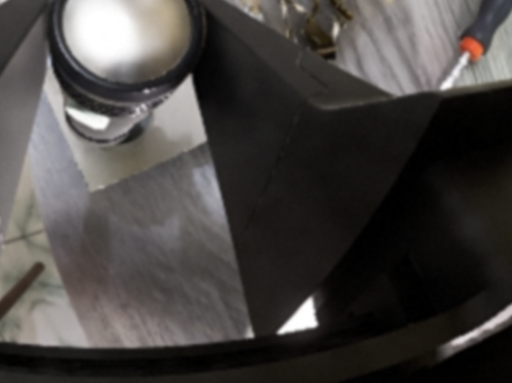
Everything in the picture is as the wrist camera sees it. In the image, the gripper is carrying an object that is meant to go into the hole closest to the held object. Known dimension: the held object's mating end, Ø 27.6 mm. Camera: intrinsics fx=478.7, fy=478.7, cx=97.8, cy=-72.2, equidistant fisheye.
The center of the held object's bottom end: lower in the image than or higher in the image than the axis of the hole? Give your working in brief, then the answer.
Leading end at (100, 112), hole at (117, 116)
Gap along the axis ≈ 4.7 mm
Pushed straight in, it lands at (100, 111)
Its miss has a component of 5.3 px toward the top of the picture
Scale that way ≈ 2.43 px/mm
Offset = 5.3 / 2.43 = 2.2 mm
So: Higher

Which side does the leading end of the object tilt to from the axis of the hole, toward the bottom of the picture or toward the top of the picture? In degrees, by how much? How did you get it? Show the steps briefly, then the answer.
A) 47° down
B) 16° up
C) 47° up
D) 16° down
Leading end at (100, 112)
50 mm back along its center line: (109, 83)
If it were straight, that would be at (92, 132)
The difference has a component of 47.4 px toward the top of the picture
At about 3.36 px/mm, that's 47.4 / 3.36 = 14.1 mm
Its back end leans asin(14.1 / 50) = 16° that way, so its leading end points toward the bottom of the picture
So: D

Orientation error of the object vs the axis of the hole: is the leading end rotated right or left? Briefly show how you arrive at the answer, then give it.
Leading end at (100, 112)
50 mm back along its center line: (109, 83)
If it were straight, that would be at (92, 132)
The difference has a component of 16.6 px right
At about 3.45 px/mm, that's 16.6 / 3.45 = 4.8 mm
Its back end leans asin(4.8 / 50) = 6° that way, so its leading end points left
So: Left

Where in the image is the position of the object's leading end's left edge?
(64, 111)

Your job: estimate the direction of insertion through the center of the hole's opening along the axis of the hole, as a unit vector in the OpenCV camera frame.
[0.05, 0.27, 0.96]

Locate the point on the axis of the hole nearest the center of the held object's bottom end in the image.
(116, 118)
